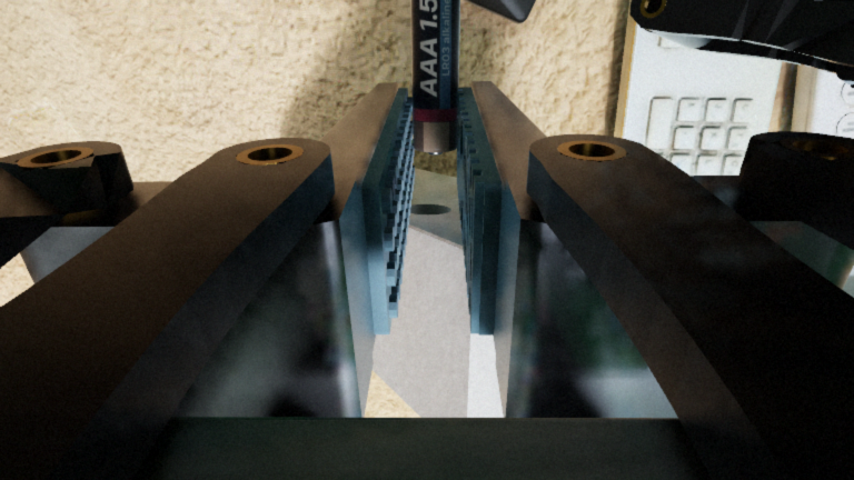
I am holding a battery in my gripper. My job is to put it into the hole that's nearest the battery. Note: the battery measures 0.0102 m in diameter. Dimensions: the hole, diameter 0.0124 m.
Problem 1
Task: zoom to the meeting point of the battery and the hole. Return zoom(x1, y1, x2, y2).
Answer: zoom(230, 0, 600, 370)
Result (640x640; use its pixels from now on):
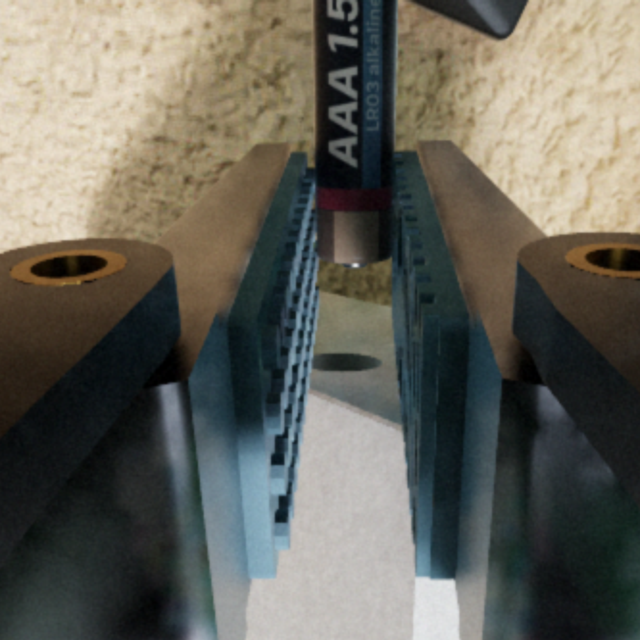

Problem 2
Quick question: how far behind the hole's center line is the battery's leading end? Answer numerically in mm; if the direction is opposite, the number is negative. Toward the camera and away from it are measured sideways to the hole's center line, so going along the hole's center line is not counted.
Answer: -7.4

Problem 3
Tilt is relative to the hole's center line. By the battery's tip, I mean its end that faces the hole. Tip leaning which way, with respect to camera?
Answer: Away from the camera.

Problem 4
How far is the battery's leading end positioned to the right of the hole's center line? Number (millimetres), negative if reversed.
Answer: 1.8

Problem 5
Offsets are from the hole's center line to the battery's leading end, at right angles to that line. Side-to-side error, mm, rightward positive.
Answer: 1.8 mm
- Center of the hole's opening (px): (340, 361)
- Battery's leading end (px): (354, 266)
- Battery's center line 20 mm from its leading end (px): (354, 107)
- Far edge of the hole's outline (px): (340, 353)
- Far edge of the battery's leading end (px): (354, 259)
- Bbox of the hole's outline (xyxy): [298, 353, 382, 371]
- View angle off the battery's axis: 79 degrees
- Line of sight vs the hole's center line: 77 degrees
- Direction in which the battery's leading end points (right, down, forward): [0.00, 0.93, 0.36]
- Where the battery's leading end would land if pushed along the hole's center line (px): (352, 373)
